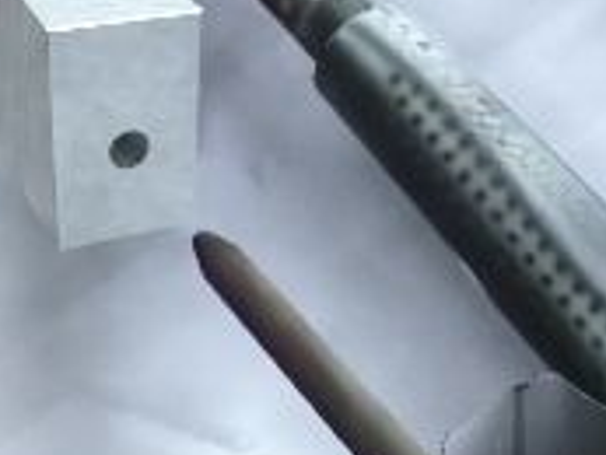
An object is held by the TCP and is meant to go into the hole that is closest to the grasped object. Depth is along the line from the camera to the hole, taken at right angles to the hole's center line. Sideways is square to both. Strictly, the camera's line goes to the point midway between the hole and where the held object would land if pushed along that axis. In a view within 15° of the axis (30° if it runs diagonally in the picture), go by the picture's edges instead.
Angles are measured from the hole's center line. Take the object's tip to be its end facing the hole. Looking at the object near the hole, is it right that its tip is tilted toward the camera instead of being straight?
Yes
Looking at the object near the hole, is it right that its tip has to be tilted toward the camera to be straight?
No
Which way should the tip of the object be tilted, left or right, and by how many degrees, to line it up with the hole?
Right, 1.7 degrees
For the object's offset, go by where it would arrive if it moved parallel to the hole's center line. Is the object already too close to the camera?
Yes
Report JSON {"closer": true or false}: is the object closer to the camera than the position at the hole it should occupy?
{"closer": true}
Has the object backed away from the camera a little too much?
No
